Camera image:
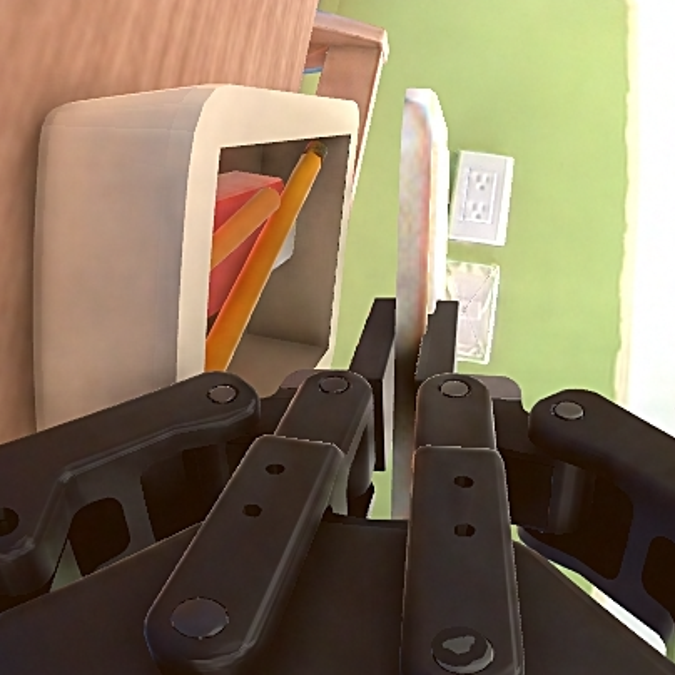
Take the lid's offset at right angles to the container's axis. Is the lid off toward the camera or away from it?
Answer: away

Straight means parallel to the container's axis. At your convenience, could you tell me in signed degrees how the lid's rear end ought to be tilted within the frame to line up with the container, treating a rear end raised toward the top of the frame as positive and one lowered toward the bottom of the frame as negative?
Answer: -6°

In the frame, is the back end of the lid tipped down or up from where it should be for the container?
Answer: up

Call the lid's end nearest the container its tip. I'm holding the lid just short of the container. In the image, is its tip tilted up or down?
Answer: Down

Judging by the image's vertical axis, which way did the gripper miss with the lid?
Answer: Up
